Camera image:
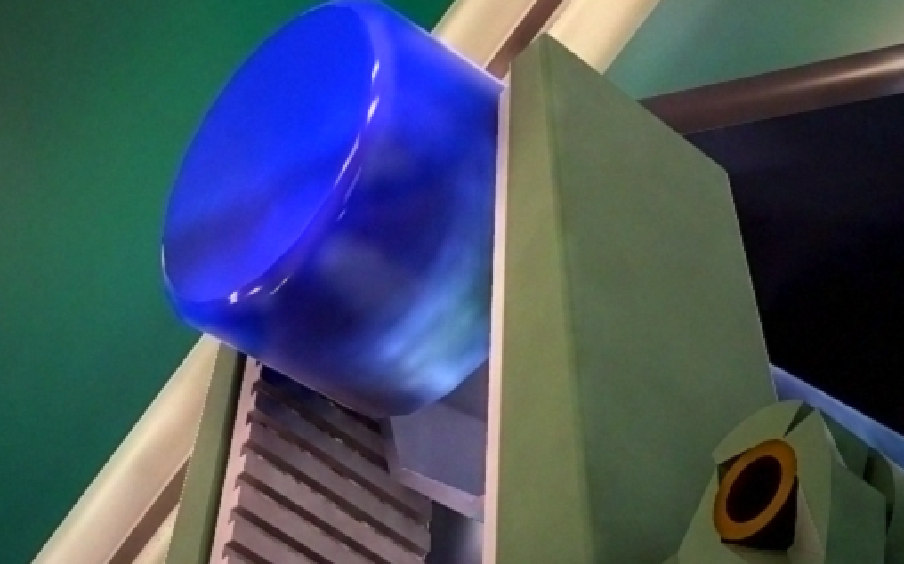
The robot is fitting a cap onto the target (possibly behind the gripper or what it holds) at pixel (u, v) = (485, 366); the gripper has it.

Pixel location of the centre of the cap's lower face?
(438, 254)
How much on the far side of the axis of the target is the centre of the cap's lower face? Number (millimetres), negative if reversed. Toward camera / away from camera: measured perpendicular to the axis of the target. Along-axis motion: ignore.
+8.1
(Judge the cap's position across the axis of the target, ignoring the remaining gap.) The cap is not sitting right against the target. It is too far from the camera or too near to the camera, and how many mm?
Too far from the camera, by 8.1 mm.
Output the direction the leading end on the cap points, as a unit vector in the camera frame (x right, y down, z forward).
[0.75, 0.44, 0.49]
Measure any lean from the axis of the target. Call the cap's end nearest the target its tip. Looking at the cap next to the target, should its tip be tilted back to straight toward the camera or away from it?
Its tip should be tilted back away from the camera.
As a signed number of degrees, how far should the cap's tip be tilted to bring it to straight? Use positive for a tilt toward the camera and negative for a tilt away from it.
-13°
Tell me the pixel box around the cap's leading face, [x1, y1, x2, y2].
[323, 97, 565, 416]
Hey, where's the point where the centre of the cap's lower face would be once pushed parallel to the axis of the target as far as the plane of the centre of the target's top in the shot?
(464, 267)
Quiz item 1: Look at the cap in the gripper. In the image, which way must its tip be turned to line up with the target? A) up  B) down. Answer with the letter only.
A
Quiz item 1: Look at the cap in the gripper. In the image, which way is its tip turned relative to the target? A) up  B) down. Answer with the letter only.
B
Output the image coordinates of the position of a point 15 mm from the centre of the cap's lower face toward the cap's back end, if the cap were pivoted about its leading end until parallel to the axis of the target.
(335, 201)
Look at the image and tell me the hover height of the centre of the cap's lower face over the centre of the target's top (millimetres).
4.1 mm
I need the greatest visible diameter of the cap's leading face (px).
355 px
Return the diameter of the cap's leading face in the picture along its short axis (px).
186 px
